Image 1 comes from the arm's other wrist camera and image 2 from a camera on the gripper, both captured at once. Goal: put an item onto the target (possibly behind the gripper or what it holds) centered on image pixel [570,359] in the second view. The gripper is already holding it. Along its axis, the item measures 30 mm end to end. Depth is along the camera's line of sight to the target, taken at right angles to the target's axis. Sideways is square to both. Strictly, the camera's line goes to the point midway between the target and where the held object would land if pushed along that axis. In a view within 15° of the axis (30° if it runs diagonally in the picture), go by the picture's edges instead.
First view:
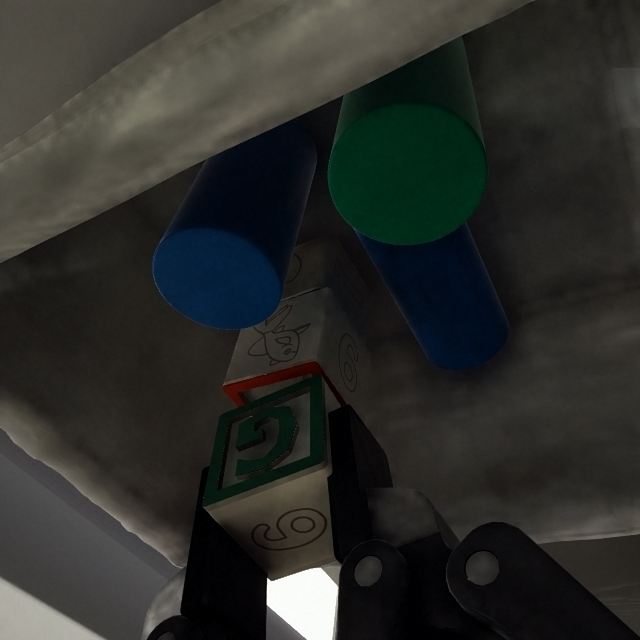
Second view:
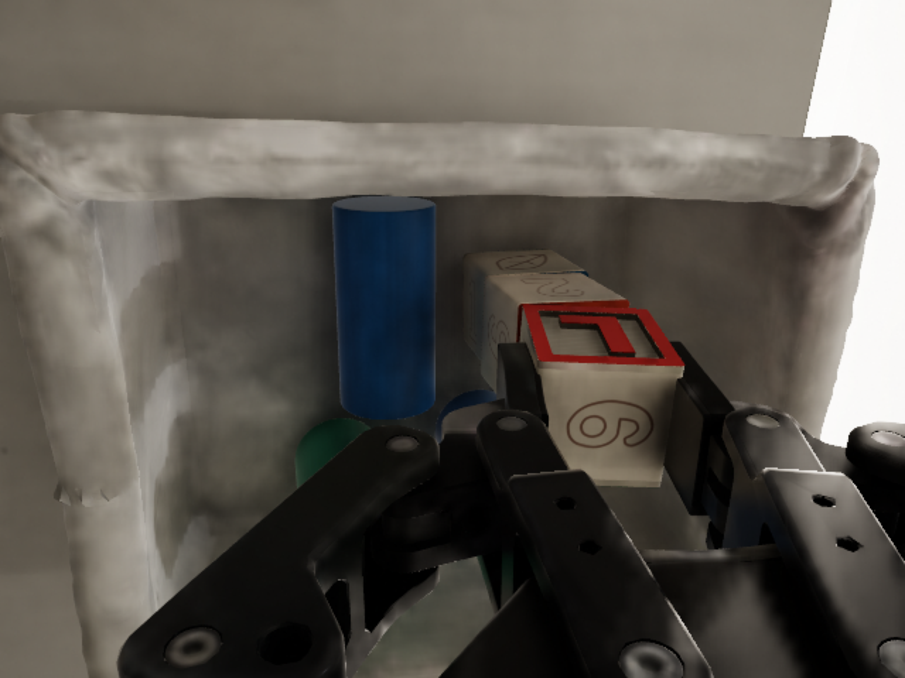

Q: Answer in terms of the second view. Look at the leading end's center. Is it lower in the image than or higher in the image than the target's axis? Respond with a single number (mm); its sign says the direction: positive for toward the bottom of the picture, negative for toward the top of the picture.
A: 0
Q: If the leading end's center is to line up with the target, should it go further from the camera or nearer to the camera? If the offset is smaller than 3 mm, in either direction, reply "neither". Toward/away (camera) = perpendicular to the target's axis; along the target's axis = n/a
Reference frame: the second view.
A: neither
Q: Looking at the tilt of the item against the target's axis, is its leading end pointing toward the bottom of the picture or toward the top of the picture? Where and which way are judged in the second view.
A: up
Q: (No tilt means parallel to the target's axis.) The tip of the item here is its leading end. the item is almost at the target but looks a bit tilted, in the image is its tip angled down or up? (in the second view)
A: its tip is angled up.
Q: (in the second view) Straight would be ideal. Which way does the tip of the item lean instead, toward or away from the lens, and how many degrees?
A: Away from the lens, 5°
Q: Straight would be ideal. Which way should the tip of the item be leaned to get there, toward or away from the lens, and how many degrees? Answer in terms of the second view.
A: Toward the lens, 5°
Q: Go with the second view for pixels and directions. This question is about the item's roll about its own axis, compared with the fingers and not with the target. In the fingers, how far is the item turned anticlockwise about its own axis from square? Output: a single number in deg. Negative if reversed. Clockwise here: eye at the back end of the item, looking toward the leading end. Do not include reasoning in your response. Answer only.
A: -3
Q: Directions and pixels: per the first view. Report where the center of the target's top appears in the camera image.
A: (294, 410)
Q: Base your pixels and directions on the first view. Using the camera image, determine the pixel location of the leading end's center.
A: (296, 432)
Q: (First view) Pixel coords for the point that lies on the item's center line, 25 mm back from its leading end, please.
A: (295, 509)
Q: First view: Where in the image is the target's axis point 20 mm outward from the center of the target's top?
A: (281, 474)
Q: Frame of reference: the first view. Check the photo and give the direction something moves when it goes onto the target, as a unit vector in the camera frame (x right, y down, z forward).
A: [0.12, -0.68, 0.73]
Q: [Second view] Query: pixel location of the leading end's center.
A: (577, 362)
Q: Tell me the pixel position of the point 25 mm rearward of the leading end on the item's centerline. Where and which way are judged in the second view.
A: (597, 416)
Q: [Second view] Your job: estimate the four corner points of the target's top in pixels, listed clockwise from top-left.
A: (518, 303), (630, 299), (618, 409), (511, 417)
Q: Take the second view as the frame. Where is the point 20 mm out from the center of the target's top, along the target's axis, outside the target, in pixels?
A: (604, 389)
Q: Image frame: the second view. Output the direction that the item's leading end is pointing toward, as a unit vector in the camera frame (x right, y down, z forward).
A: [-0.01, -0.42, 0.91]
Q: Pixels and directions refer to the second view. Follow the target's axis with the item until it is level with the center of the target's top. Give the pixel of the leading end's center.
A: (567, 353)
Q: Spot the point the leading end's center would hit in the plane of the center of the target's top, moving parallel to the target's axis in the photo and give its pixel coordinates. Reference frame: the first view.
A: (300, 413)
